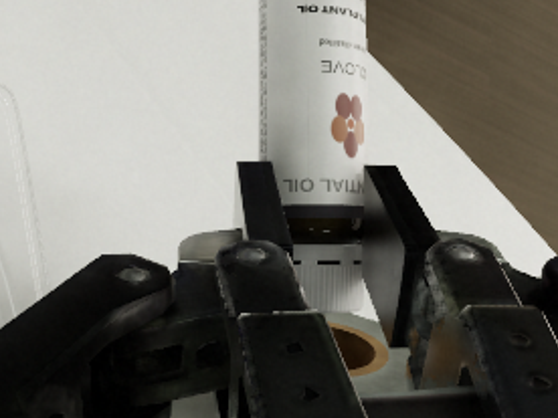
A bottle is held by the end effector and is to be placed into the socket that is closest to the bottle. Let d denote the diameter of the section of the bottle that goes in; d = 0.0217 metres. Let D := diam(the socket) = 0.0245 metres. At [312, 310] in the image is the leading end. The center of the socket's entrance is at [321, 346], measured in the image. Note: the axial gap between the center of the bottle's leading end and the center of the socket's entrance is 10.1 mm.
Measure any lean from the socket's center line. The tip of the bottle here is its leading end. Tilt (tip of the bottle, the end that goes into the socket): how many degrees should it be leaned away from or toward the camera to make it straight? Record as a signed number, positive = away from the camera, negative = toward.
17.8°
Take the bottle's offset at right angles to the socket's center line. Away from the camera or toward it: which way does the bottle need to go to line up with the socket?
away
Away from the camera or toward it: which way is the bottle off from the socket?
toward
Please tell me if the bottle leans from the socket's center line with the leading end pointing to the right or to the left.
Right
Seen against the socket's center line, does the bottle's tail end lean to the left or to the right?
Left
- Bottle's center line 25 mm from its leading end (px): [313, 193]
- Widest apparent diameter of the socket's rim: 110 px
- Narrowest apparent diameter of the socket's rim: 44 px
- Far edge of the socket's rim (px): [324, 325]
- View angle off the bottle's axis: 86.6°
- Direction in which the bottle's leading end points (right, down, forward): [-0.01, 0.99, -0.14]
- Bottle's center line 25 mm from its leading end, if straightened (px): [328, 197]
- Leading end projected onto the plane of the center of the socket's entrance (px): [306, 353]
